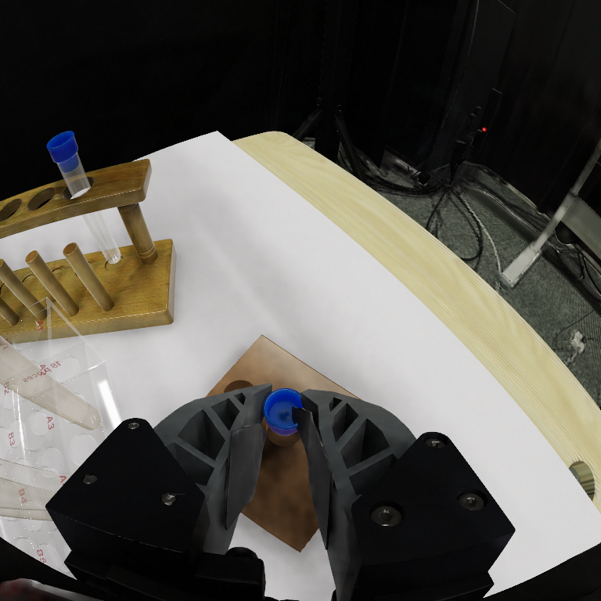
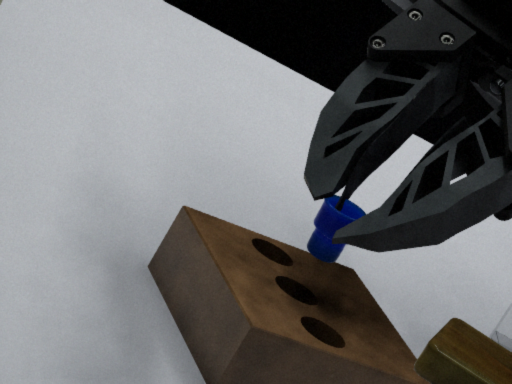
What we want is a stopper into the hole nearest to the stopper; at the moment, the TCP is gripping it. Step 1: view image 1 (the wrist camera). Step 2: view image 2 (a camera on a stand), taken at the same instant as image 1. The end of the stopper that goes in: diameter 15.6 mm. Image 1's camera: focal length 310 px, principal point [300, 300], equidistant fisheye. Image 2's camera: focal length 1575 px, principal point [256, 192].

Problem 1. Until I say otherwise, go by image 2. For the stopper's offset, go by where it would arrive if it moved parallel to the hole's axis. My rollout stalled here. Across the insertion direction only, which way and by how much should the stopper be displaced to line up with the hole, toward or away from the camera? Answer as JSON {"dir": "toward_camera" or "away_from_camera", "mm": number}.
{"dir": "toward_camera", "mm": 1}

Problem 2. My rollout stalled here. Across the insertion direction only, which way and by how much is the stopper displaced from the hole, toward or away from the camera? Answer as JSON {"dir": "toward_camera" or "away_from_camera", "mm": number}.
{"dir": "away_from_camera", "mm": 1}

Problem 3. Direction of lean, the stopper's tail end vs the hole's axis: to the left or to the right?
Left

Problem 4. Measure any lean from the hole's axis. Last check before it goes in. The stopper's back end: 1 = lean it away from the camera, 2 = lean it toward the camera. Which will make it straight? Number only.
1

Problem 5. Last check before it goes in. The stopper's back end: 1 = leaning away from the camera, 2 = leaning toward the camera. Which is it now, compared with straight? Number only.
2

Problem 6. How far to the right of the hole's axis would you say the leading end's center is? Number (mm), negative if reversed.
0
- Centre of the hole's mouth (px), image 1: [284, 428]
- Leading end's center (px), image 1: [284, 423]
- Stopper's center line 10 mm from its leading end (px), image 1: [285, 416]
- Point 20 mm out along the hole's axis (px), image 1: [284, 418]
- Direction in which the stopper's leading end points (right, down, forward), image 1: [-0.07, 0.64, 0.76]
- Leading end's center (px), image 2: [320, 254]
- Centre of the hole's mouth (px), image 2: [296, 290]
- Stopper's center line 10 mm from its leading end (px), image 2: [333, 231]
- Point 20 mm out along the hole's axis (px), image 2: [325, 243]
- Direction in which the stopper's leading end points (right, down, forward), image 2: [-0.44, 0.83, 0.35]
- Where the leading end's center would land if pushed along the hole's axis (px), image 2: [298, 290]
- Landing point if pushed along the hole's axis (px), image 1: [284, 430]

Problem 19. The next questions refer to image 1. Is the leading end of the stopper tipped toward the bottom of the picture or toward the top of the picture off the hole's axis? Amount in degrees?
5° down

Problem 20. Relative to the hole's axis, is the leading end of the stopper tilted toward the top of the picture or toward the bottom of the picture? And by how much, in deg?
5° down
